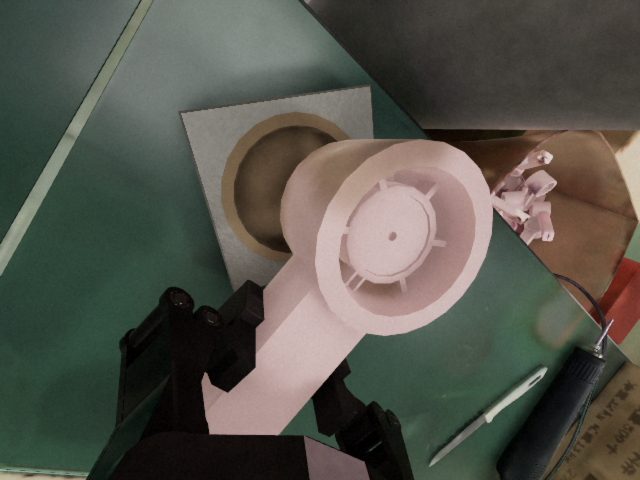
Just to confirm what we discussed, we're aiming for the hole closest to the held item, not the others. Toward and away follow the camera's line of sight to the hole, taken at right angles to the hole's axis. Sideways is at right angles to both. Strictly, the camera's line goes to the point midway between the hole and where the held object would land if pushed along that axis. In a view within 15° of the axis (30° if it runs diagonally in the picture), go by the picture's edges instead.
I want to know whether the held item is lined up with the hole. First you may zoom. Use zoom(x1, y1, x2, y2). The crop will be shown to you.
zoom(190, 50, 480, 340)
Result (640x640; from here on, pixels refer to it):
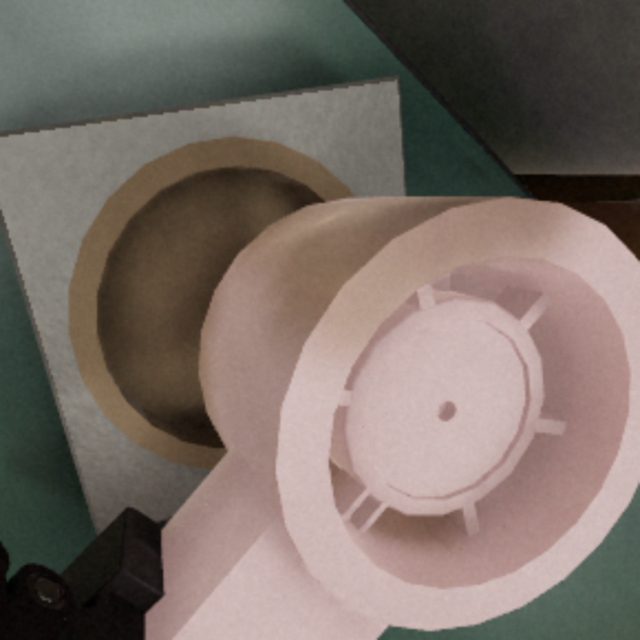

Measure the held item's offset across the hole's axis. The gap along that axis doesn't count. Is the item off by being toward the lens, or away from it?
Away from the lens, 11.9 mm.

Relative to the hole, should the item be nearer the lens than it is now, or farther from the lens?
Nearer

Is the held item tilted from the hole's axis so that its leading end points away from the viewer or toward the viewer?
away

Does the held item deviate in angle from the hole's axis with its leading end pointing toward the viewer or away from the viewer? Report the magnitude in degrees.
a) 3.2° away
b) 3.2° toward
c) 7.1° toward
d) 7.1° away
a
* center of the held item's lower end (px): (346, 356)
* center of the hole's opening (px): (242, 317)
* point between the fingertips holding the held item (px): (204, 621)
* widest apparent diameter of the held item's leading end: 305 px
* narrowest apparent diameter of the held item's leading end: 269 px
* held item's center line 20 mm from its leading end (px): (393, 382)
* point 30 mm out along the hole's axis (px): (290, 347)
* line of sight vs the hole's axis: 21.1°
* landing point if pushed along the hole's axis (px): (290, 326)
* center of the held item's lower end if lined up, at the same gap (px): (290, 347)
